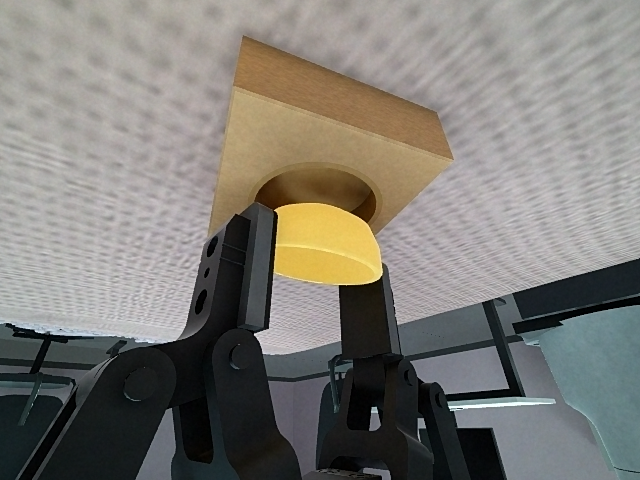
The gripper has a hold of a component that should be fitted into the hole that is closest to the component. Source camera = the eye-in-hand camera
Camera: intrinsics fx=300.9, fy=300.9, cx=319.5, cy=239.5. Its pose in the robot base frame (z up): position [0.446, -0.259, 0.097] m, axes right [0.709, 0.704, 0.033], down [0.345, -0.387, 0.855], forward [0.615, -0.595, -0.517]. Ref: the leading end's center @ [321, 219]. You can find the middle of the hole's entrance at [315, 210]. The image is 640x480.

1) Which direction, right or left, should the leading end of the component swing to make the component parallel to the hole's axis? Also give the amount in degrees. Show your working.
Leading end at [321, 219]
10 mm back along its center line: [317, 243]
If it were straight, that would be at [322, 241]
The difference has a component of 5.0 px left
At about 2.69 px/mm, that's 5.0 / 2.69 = 1.9 mm
Its back end leans asin(1.9 / 10) = 11° that way, so its leading end points right
So: left, 11 degrees
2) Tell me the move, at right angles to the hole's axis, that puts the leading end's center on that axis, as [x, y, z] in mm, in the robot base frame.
[-1.5, -1.7, 0.0]
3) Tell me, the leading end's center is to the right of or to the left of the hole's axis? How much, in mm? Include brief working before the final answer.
Leading end at [321, 219], hole at [315, 210]
Gap along the axis ≈ 4.1 mm
Pushed straight in, it lands at [320, 210]
Its miss has a component of 5.7 px right
Scale that way ≈ 2.54 px/mm
Offset = 5.7 / 2.54 = 2.2 mm
So: right, 2.2 mm
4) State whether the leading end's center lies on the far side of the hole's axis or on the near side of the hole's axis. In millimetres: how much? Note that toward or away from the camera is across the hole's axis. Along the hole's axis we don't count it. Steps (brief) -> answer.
Leading end at [321, 219], hole at [315, 210]
Gap along the axis ≈ 4.1 mm
Pushed straight in, it lands at [320, 210]
Its miss has a component of 0.2 px to the near side
Scale that way ≈ 1.53 px/mm
Offset = 0.2 / 1.53 = 0.1 mm
So: near side, 0.1 mm
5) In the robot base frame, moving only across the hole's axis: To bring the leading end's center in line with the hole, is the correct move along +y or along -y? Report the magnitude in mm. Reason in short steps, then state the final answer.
Move right ≈ -2.2 mm, along [0.70, 0.72, 0.00]
Move to the far side ≈ 0.2 mm, along [0.72, -0.70, 0.00]
y: -2.2 × 0.72 + 0.2 × -0.7 = -1.7 mm
So: -y, 1.7 mm
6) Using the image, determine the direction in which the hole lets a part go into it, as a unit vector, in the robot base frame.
[0.00, 0.00, -1.00]
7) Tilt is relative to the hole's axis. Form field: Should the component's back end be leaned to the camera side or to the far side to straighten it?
The back end should be leaned 11° to the camera side.
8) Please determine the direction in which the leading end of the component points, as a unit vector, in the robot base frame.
[0.00, 0.26, -0.97]
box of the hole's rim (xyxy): [254, 167, 376, 241]
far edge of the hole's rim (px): [316, 241]
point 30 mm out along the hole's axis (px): [317, 281]
